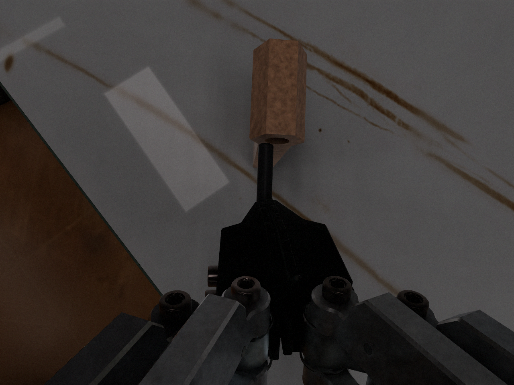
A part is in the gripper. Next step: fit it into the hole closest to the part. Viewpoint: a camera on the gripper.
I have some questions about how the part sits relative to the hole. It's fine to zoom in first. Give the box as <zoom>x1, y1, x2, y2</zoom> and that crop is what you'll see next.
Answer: <zoom>220, 110, 320, 210</zoom>
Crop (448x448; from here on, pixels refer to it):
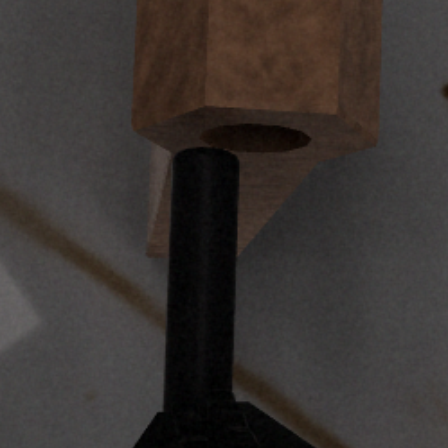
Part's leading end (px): (205, 152)
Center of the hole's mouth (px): (255, 138)
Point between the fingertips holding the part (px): (192, 429)
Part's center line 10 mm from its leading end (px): (201, 269)
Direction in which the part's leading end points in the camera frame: [0.04, -0.99, 0.10]
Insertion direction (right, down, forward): [0.04, -0.99, 0.11]
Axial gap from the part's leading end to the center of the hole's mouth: 2.2 mm
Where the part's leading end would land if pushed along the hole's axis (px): (207, 127)

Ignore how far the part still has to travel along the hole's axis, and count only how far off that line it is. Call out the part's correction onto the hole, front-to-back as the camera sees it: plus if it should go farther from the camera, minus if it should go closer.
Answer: +3.1 mm

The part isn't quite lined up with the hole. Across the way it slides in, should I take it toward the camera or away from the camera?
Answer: away

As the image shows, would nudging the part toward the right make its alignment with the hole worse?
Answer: No

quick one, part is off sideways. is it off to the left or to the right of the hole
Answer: to the left

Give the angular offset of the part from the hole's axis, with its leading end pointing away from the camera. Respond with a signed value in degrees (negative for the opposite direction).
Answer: -1
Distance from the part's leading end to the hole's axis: 5.2 mm
